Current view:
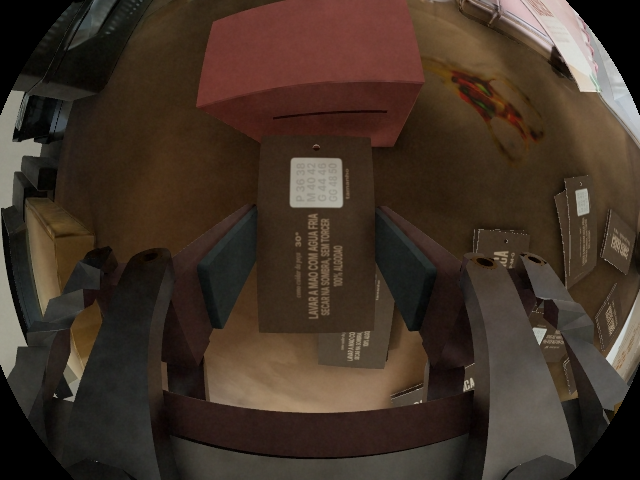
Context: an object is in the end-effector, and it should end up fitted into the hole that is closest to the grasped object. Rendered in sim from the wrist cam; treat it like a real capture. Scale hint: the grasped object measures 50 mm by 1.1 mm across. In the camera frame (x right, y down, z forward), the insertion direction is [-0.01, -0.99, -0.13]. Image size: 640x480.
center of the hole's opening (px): [327, 112]
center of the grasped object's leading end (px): [316, 135]
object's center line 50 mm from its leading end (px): [316, 246]
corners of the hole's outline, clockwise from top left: [270, 117], [387, 110], [386, 112], [273, 119]
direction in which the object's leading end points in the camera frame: [0.00, -1.00, 0.04]
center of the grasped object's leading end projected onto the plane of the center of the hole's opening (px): [316, 117]
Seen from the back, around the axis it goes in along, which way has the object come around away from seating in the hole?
Clockwise
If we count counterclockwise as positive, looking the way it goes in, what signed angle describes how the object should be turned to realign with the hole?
13°
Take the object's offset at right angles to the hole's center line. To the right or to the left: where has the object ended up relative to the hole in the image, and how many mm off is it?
To the left, 5.1 mm
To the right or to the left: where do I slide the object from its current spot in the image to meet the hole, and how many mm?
To the right, 5.1 mm
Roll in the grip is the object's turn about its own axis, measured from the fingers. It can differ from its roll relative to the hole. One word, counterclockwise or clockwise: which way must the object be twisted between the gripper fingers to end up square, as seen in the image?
counterclockwise
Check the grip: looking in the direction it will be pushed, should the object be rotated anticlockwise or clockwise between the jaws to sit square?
It should be rotated anticlockwise between the jaws.
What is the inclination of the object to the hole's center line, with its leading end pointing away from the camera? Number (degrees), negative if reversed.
+10
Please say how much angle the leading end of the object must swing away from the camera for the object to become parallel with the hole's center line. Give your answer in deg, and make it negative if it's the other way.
-10
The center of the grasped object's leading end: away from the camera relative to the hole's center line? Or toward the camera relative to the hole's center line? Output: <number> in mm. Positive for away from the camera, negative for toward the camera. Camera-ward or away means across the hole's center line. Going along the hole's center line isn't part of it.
+5.6
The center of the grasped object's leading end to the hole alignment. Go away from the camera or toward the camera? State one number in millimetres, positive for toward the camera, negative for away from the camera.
+5.6
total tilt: 10°
